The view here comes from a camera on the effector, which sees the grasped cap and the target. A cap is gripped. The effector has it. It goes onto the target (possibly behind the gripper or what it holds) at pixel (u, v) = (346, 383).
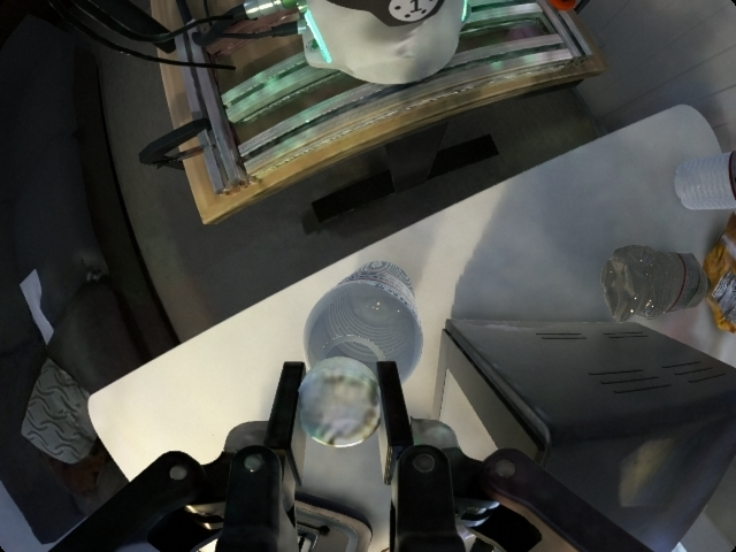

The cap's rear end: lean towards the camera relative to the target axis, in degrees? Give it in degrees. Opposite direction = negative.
+11

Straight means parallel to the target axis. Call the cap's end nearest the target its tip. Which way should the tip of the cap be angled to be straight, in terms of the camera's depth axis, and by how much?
Toward the camera, 11°

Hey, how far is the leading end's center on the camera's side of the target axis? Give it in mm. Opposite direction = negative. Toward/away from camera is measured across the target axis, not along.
+2

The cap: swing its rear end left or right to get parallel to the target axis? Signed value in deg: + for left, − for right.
+7

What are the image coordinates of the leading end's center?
[340, 394]

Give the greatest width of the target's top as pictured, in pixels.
63 px

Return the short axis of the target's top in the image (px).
54 px

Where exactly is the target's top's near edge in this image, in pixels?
[356, 356]

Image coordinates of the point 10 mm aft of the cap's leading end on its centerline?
[339, 405]

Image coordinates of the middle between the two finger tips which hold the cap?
[340, 383]

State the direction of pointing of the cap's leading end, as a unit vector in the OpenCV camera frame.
[-0.07, 0.02, 1.00]

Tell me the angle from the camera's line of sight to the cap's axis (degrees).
21°

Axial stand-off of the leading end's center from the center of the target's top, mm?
13 mm

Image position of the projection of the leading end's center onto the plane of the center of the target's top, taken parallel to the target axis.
[346, 377]

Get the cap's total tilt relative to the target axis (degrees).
13°
